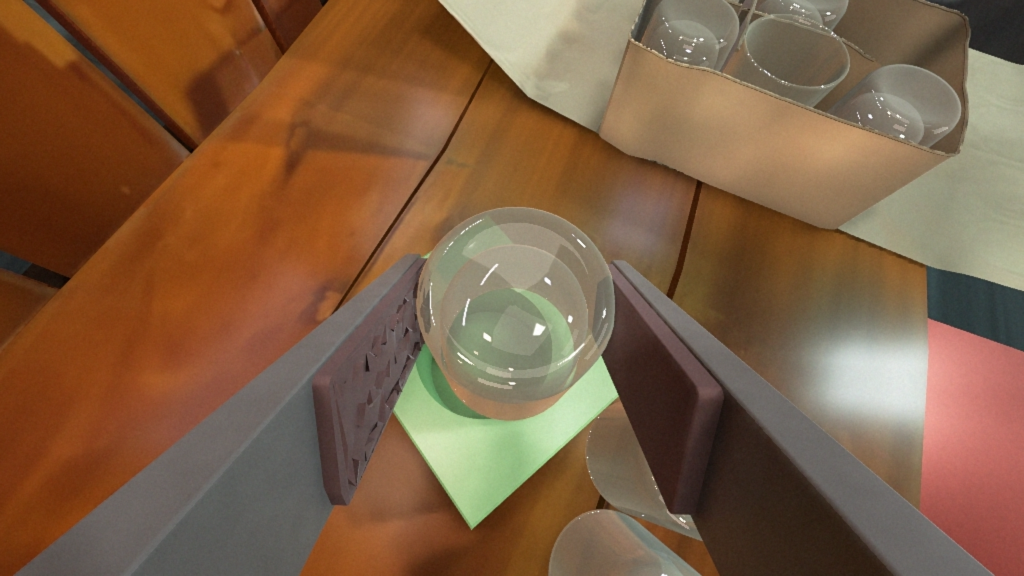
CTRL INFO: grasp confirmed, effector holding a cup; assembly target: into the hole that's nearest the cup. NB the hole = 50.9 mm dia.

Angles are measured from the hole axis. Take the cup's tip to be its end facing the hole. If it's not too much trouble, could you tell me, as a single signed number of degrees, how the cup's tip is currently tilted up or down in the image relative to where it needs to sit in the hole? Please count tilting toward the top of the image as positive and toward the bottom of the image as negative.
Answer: +2°
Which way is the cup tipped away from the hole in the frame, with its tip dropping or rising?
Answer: rising
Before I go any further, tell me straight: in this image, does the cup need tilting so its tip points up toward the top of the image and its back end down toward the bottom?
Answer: No
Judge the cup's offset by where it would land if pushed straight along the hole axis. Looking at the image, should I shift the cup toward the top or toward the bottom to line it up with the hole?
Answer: Shift it toward the top of the image.
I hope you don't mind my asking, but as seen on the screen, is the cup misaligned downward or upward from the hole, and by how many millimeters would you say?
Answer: Downward, 1.4 mm
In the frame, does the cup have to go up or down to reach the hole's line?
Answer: It has to go up in the frame.
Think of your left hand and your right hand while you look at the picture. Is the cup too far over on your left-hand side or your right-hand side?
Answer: It's too far over on the right-hand side.
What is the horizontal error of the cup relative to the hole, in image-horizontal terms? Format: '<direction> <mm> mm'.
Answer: right 9.5 mm
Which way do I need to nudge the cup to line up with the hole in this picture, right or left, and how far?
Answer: Left, 9.5 mm
